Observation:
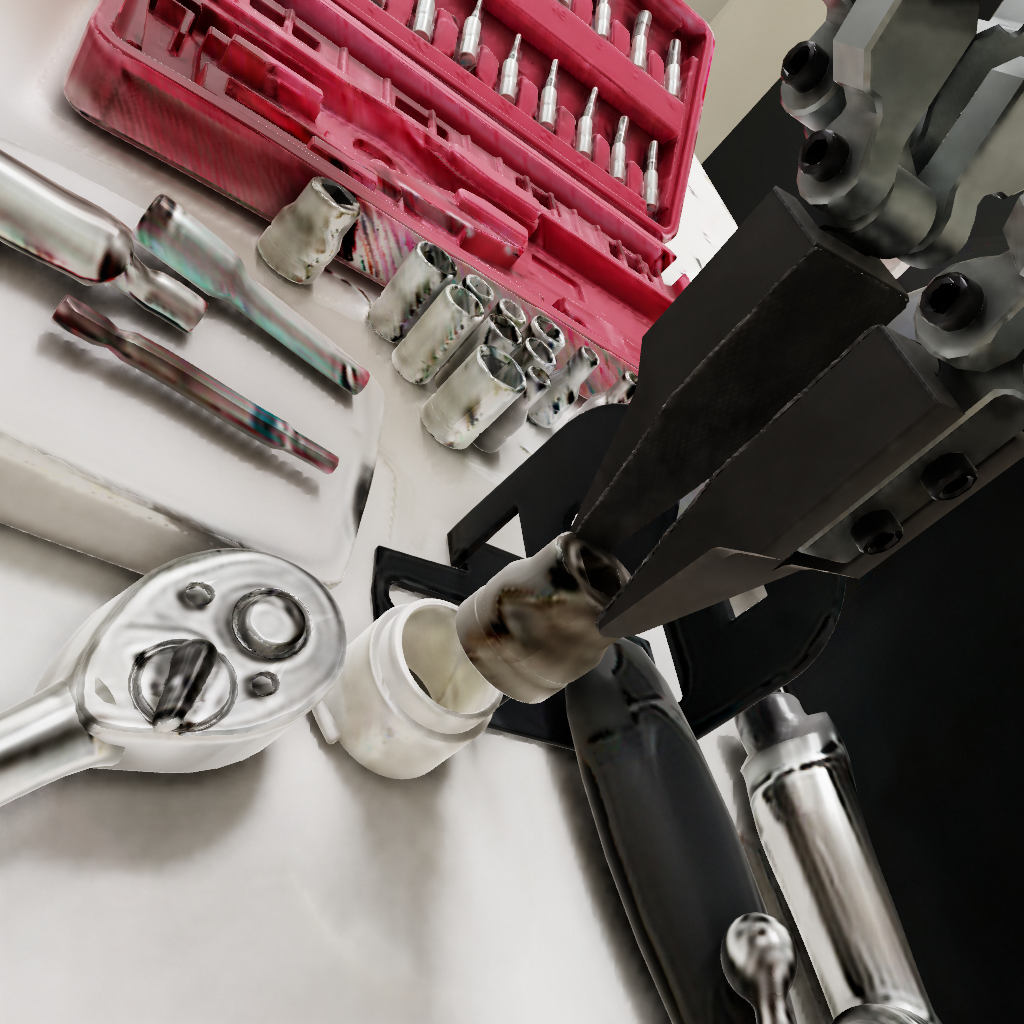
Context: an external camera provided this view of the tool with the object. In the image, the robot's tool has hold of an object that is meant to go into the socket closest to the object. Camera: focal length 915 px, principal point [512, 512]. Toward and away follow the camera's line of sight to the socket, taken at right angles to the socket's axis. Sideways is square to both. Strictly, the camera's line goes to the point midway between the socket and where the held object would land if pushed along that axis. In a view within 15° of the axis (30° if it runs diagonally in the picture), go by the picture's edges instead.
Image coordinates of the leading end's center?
[502, 651]

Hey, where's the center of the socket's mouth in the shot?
[452, 657]

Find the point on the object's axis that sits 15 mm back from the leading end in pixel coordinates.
[563, 602]

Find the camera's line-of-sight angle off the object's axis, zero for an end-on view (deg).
54

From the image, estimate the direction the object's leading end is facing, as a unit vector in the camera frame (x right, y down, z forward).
[-0.64, 0.59, 0.50]

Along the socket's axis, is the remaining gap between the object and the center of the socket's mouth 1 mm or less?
No

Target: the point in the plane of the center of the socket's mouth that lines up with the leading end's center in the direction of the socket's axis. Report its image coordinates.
[464, 683]

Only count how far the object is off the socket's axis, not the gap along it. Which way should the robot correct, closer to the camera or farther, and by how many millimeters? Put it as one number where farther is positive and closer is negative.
+1.9 mm

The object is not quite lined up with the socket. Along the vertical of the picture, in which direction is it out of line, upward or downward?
Downward

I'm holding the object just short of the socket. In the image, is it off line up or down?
down

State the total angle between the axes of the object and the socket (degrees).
2
